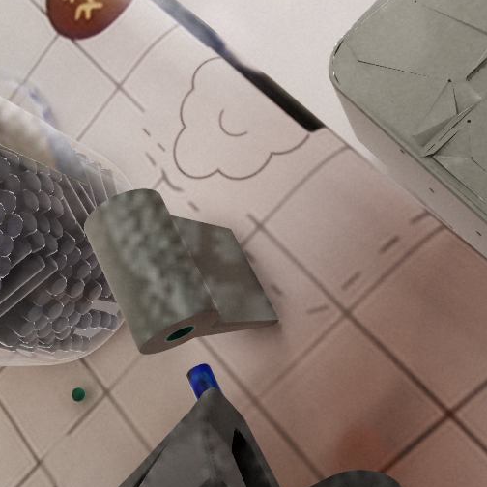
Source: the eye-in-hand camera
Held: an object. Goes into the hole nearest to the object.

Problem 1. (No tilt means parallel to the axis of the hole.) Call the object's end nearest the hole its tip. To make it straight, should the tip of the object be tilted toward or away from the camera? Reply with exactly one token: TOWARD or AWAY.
TOWARD
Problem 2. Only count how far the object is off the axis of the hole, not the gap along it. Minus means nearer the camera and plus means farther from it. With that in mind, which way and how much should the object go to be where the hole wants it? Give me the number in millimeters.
+2.0 mm
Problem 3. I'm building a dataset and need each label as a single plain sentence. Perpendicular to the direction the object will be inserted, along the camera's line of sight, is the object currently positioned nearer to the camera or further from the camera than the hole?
It is positioned nearer to the camera.
